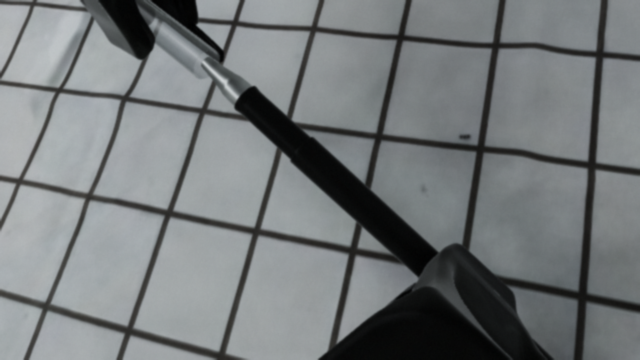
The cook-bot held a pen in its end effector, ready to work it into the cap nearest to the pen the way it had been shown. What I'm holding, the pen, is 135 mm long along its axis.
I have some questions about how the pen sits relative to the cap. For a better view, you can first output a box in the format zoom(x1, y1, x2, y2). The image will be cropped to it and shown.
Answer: zoom(150, 0, 320, 170)
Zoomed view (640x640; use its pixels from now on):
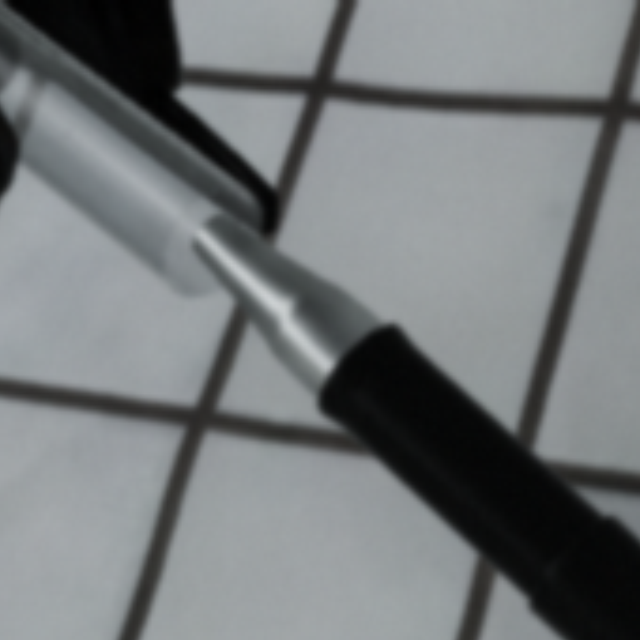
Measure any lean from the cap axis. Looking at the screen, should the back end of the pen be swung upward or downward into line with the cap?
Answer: upward
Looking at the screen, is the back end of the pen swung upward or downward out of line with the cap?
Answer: downward
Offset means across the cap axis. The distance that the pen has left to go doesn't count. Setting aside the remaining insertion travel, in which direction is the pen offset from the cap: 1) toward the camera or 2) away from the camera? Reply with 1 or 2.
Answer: 1
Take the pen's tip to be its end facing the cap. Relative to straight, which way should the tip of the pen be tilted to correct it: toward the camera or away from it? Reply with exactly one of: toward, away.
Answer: away
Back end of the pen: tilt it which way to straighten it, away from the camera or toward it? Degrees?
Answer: Toward the camera, 18°
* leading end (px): [206, 230]
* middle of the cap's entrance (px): [213, 243]
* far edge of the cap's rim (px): [243, 266]
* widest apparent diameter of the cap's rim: 115 px
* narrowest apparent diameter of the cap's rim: 79 px
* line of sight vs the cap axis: 49°
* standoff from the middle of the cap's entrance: 4 mm
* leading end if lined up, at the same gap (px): [246, 268]
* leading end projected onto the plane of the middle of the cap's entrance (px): [173, 203]
